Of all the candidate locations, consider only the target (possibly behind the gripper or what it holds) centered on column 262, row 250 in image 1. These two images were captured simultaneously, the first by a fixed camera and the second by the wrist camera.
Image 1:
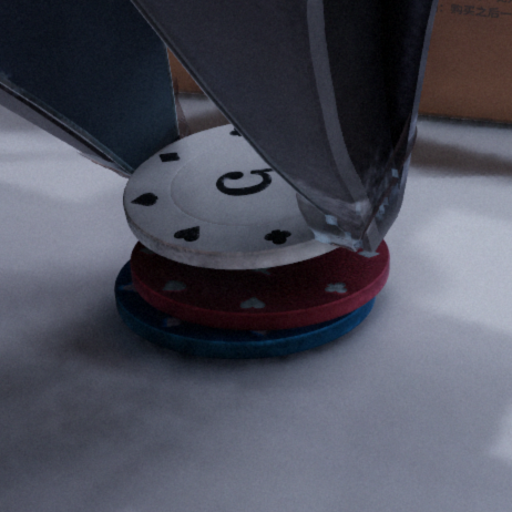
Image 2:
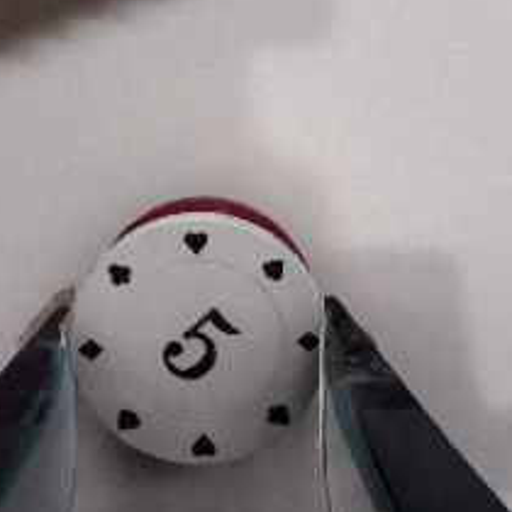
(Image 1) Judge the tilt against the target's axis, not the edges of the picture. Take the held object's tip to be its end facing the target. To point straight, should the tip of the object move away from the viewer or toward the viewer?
toward
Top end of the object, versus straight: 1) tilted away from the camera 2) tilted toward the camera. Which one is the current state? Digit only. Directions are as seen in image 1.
2
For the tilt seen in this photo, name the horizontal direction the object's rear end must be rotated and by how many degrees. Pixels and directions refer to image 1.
Right, 6.0°
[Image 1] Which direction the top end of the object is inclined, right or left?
It is inclined to the left.
